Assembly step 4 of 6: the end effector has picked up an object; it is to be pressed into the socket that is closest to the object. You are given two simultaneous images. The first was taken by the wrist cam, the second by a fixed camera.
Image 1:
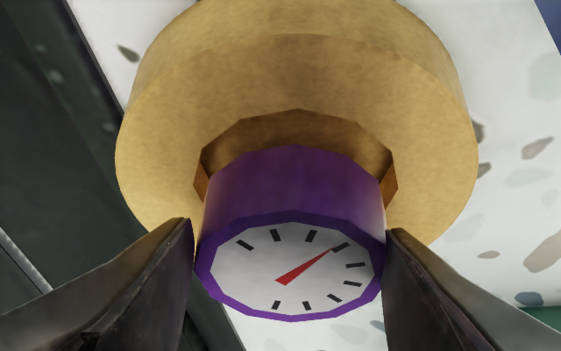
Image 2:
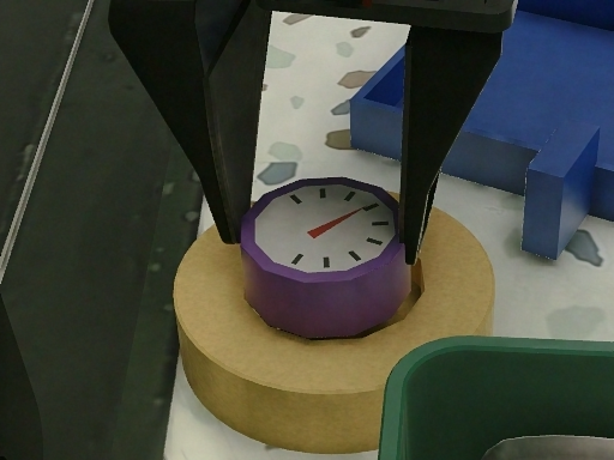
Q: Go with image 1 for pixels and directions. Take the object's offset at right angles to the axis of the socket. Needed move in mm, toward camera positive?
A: 5.1 mm
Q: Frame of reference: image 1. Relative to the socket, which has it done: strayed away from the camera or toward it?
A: away
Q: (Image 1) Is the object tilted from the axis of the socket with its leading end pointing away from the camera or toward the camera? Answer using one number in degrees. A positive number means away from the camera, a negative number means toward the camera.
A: -1
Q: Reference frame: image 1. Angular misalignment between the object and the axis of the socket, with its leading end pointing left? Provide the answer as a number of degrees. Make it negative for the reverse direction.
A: 0
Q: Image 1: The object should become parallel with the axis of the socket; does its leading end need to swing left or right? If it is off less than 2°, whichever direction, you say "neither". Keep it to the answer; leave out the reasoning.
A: neither
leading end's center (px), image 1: (293, 208)
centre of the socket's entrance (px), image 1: (295, 186)
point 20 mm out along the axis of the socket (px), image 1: (295, 249)
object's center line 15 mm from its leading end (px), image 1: (292, 255)
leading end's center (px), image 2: (327, 282)
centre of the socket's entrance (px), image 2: (333, 278)
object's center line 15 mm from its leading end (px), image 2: (325, 240)
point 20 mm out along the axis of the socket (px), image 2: (331, 223)
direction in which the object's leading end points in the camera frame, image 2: [0.05, 0.78, 0.62]
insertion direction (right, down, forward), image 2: [0.04, 0.79, 0.61]
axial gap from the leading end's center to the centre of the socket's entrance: 2.9 mm
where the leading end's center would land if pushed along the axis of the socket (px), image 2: (328, 290)
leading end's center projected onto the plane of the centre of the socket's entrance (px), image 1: (293, 199)
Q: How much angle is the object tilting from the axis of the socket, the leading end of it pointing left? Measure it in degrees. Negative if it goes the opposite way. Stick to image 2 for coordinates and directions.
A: -1
